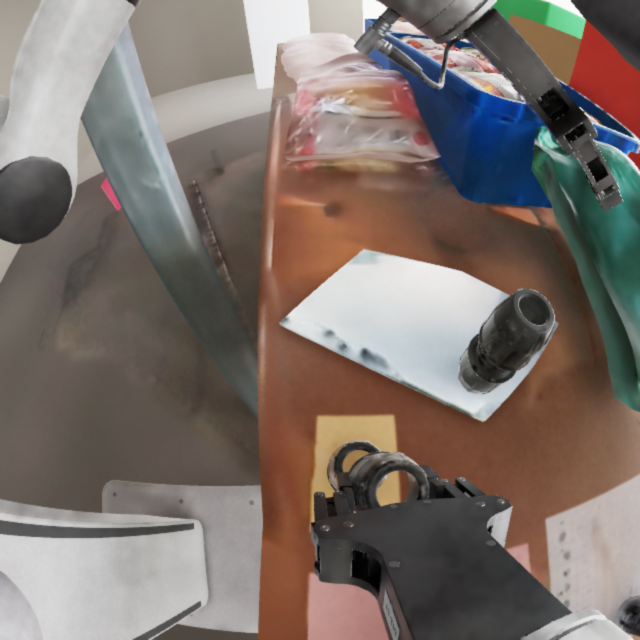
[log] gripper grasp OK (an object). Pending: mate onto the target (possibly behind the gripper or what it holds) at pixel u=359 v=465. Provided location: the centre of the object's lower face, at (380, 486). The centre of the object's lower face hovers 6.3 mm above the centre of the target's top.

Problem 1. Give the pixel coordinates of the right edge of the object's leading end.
(414, 482)
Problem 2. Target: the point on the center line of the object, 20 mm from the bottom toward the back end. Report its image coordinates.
(387, 488)
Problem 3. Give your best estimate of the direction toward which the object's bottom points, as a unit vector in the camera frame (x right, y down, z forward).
[-0.03, 0.43, 0.90]
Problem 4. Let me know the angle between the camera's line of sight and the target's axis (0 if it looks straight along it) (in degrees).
7°
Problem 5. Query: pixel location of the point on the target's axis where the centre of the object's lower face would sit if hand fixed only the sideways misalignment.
(360, 465)
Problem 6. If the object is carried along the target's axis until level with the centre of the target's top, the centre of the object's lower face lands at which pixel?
(379, 486)
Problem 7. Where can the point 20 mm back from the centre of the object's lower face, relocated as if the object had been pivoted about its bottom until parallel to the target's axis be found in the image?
(384, 484)
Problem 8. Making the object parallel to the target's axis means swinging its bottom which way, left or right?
right
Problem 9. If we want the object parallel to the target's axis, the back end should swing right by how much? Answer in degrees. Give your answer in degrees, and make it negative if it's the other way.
-5
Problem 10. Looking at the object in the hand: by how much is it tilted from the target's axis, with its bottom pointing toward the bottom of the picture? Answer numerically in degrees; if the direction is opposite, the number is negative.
-7
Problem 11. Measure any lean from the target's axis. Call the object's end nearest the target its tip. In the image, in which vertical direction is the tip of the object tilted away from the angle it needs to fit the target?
Up
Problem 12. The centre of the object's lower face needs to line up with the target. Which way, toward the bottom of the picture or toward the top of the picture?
up
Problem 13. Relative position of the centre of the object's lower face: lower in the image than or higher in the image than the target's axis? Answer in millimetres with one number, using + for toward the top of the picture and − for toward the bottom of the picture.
-15.0
